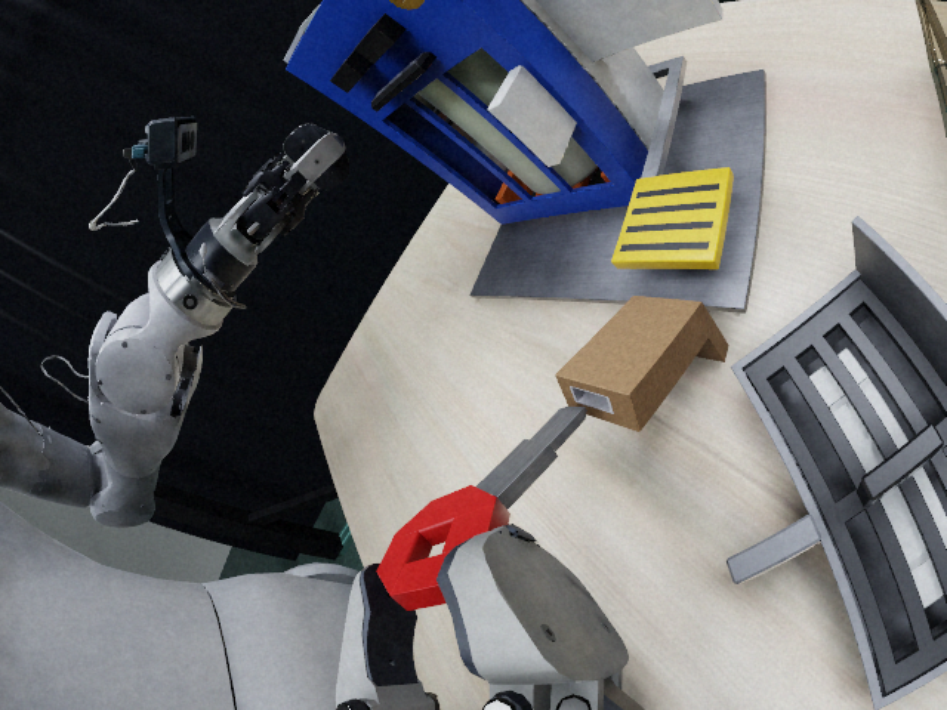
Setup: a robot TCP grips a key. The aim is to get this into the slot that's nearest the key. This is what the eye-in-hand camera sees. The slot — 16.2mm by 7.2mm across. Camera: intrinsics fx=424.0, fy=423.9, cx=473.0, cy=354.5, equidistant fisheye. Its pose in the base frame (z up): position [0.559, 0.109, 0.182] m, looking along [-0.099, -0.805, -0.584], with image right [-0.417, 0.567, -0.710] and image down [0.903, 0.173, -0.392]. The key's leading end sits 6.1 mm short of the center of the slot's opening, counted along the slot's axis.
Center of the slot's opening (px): (591, 399)
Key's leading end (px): (577, 408)
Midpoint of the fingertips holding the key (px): (436, 540)
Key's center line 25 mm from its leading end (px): (530, 458)
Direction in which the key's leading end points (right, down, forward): [0.71, -0.60, 0.37]
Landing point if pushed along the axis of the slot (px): (587, 396)
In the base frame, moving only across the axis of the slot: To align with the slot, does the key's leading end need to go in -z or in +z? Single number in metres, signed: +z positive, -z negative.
-0.001
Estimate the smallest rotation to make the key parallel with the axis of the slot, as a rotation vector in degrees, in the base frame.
[0, -1, 0]
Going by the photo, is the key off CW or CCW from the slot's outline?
It's off 16° CCW.
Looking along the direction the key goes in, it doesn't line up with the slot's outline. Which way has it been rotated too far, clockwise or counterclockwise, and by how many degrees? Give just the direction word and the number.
counterclockwise 16
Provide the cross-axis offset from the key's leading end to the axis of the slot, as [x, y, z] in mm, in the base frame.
[0.5, 1.2, -0.8]
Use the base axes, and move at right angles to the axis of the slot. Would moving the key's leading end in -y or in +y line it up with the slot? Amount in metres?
0.001 m +y
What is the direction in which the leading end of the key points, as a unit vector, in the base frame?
[-0.88, -0.01, -0.48]
